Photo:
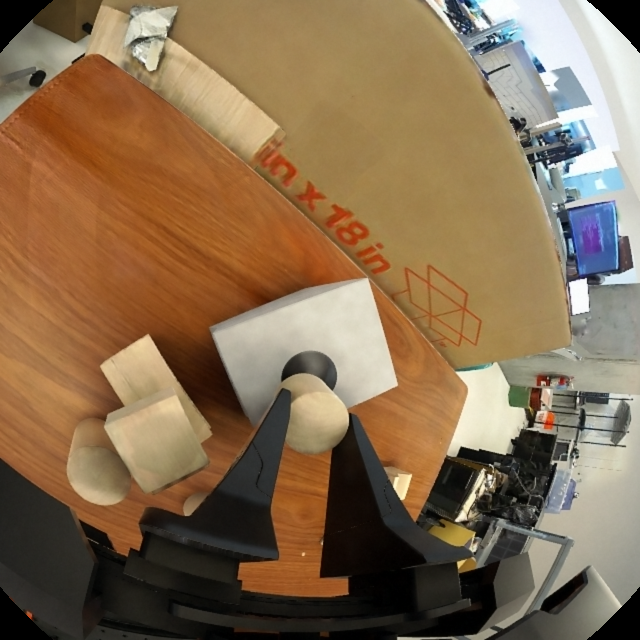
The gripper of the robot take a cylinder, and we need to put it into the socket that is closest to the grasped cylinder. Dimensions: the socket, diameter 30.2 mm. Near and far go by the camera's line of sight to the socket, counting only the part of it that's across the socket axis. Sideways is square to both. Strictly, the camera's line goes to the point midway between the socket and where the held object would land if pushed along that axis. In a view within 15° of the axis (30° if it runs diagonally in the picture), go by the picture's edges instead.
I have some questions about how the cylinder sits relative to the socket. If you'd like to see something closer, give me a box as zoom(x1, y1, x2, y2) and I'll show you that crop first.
zoom(230, 320, 400, 490)
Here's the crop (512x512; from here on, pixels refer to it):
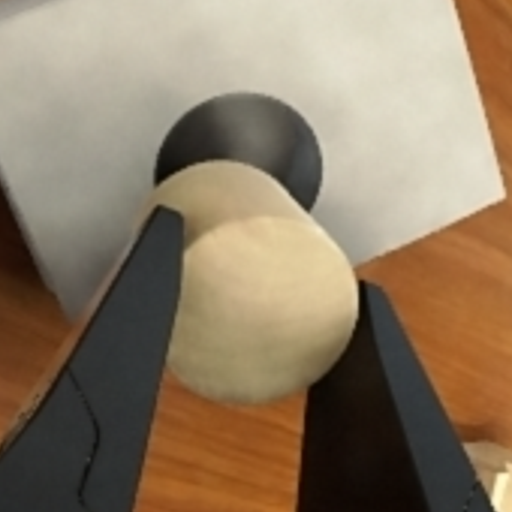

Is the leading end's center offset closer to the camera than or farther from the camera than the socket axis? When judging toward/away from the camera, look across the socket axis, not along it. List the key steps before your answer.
Leading end at [216, 242], socket at [240, 175]
Gap along the axis ≈ 8.1 mm
Pushed straight in, it lands at [208, 226]
Its miss has a component of 27.8 px farther from the camera
Scale that way ≈ 5.26 px/mm
Offset = 27.8 / 5.26 = 5.3 mm
Answer: Farther

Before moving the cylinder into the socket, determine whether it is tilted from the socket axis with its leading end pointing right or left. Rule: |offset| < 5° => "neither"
neither

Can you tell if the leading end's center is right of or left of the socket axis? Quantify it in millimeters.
9.3 mm left

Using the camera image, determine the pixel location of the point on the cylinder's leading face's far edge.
[256, 306]

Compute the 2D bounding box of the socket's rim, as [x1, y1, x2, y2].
[154, 92, 322, 254]

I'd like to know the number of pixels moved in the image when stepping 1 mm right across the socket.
5.7

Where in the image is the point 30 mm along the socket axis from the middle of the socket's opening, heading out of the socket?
[283, 235]

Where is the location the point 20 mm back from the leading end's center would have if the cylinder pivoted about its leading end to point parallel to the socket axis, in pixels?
[241, 290]
